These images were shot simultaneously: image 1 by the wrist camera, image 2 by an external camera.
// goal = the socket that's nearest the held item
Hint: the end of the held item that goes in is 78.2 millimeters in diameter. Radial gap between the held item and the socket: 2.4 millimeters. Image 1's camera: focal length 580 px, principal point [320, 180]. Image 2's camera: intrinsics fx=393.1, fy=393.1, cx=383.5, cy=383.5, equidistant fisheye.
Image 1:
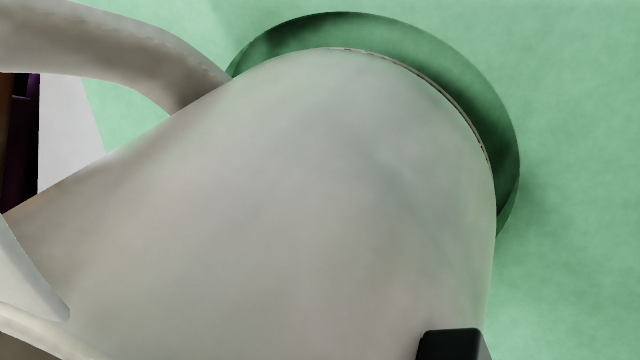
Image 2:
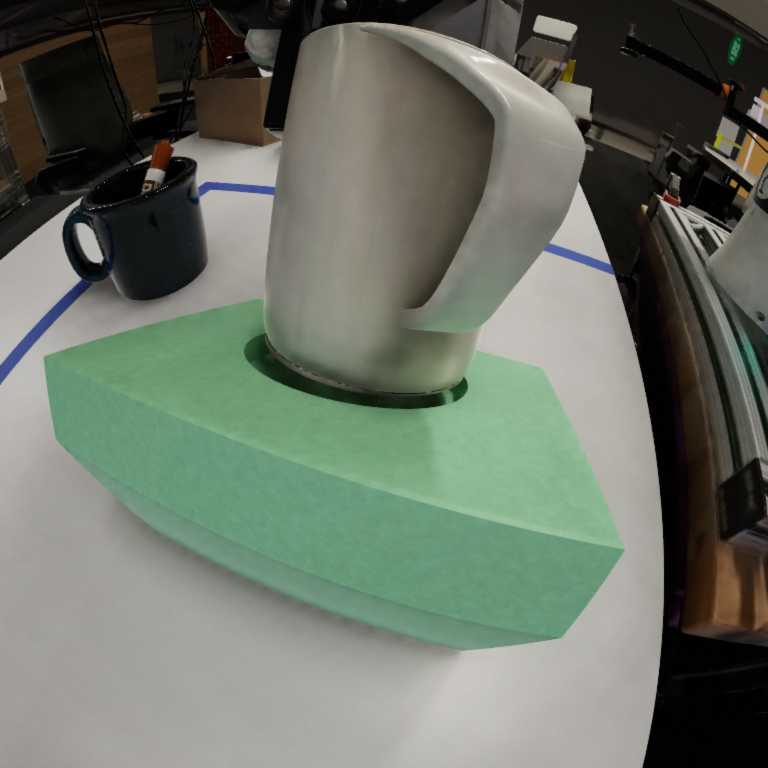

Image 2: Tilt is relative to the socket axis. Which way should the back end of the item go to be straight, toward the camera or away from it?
Away from the camera, by 7°.

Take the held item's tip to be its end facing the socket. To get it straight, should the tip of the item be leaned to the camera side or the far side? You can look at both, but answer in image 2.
Lean it 7° to the camera side.

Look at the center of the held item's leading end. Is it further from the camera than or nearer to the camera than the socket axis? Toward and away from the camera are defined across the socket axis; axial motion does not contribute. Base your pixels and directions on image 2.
Further

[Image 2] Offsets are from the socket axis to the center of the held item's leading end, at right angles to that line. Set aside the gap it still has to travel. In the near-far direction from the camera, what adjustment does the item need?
Move it nearer the camera.
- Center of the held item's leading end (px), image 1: [344, 189]
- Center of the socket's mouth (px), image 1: [353, 167]
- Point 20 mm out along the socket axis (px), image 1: [332, 210]
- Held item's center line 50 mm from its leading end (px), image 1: [265, 307]
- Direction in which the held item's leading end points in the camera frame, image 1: [0.34, -0.44, 0.83]
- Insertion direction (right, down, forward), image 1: [0.30, -0.54, 0.79]
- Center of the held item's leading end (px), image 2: [367, 345]
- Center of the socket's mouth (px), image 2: [358, 358]
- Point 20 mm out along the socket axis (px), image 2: [367, 306]
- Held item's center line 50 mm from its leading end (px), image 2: [392, 212]
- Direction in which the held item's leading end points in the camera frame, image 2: [-0.18, 0.87, 0.45]
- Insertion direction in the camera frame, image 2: [-0.19, 0.92, 0.35]
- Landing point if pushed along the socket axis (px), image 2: [365, 357]
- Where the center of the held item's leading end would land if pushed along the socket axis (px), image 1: [349, 180]

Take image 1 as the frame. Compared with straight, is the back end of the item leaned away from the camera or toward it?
Toward the camera

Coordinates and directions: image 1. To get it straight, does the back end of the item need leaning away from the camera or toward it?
Away from the camera

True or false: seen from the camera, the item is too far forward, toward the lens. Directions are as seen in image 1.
False

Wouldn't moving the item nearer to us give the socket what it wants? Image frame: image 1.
Yes
